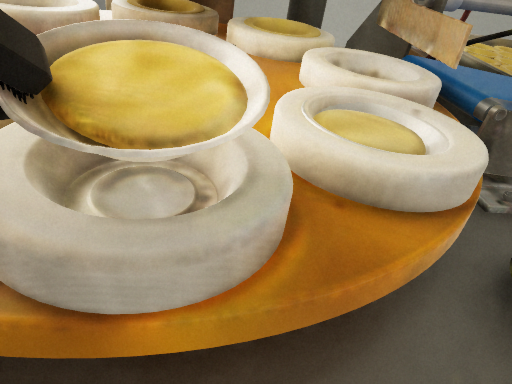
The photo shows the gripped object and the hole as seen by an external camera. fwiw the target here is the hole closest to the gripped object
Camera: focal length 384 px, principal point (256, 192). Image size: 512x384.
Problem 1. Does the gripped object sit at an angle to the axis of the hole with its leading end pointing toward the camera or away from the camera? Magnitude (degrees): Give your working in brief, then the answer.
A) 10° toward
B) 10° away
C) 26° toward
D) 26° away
If it were straight, the gripped object would be seen about 66° from end-on
It's seen about 56° from end-on
Its top leans 66 - 56 = 10° toward the camera, so its leading end points away from the camera
Answer: B

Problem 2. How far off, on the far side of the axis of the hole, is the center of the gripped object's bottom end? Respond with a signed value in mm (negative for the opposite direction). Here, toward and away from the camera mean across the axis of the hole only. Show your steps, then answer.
Leading end at (145, 114), hole at (143, 154)
Gap along the axis ≈ 15.3 mm
Pushed straight in, it lands at (146, 156)
Its miss has a component of 1.5 px toward the camera
Scale that way ≈ 1.45 px/mm
Offset = 1.5 / 1.45 = 1.0 mm
Answer: -1.0

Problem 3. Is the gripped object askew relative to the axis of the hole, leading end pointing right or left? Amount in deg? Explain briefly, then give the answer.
Leading end at (145, 114)
10 mm back along its center line: (144, 86)
If it were straight, that would be at (145, 83)
The difference has a component of 1.3 px left
At about 3.45 px/mm, that's 1.3 / 3.45 = 0.4 mm
Its top leans asin(0.4 / 10) = 2° that way, so its leading end points right
Answer: Right, 2°
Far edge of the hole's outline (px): (142, 112)
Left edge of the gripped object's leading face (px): (60, 113)
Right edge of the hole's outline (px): (243, 156)
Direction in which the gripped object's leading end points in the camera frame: [-0.15, 0.70, 0.69]
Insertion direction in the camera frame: [-0.15, 0.82, 0.55]
